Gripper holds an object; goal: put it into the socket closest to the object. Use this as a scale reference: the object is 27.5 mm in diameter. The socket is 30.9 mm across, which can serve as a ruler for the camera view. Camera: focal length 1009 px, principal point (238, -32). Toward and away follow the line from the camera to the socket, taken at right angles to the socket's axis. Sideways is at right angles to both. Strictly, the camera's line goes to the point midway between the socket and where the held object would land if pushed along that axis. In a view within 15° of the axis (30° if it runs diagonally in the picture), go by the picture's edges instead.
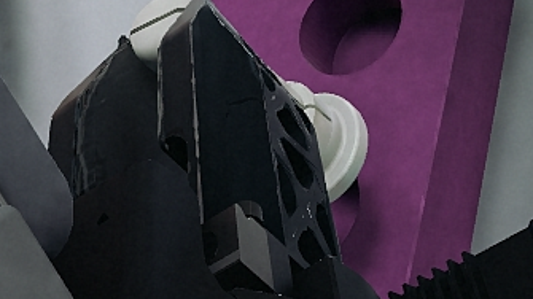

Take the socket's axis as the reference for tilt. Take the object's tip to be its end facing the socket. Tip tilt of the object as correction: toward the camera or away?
As correction, the tip should be tilted 7° away from the camera.
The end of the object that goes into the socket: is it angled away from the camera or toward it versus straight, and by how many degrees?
Toward the camera, 7°
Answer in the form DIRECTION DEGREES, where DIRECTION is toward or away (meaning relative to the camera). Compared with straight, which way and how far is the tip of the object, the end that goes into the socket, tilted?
toward 7
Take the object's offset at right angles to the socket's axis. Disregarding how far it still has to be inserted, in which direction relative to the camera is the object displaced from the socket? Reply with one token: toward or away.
toward
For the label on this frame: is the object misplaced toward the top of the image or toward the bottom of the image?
Top
